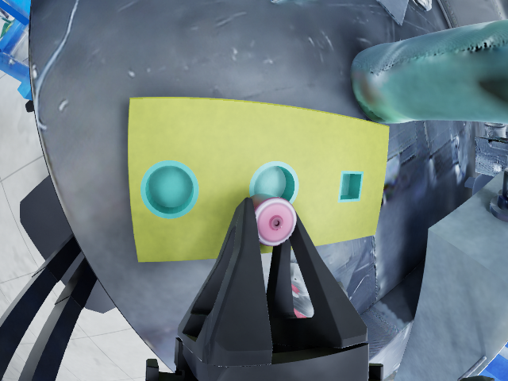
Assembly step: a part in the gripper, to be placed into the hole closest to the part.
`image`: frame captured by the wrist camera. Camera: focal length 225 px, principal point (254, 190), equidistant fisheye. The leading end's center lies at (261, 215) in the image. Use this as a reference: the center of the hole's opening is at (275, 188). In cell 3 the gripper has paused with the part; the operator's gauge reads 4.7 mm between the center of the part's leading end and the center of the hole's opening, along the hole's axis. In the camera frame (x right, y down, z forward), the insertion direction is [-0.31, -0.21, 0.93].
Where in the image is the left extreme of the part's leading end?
(239, 217)
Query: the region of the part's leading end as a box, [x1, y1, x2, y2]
[239, 193, 280, 236]
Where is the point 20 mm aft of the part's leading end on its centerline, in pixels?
(276, 222)
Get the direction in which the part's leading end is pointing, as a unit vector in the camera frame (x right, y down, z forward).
[-0.34, -0.09, 0.93]
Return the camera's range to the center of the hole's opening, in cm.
13.4 cm
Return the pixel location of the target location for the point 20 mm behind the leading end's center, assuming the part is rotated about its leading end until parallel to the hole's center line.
(274, 227)
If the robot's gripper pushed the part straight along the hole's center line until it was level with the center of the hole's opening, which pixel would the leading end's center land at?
(258, 212)
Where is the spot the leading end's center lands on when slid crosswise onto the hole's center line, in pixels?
(278, 189)
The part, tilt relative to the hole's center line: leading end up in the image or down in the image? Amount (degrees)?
down, 7 deg
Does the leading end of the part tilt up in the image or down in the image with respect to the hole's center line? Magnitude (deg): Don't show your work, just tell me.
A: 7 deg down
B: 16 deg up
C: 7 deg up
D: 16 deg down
A
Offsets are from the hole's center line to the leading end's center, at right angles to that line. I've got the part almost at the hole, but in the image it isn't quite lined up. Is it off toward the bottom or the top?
bottom
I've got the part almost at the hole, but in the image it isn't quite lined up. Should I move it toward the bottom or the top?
top
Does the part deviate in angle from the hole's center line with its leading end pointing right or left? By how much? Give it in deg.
left, 2 deg
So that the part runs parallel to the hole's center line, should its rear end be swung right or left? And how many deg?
left, 2 deg
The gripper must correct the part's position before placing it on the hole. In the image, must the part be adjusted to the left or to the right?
To the right
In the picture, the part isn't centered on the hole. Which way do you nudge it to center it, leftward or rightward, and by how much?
Rightward, 10.5 mm
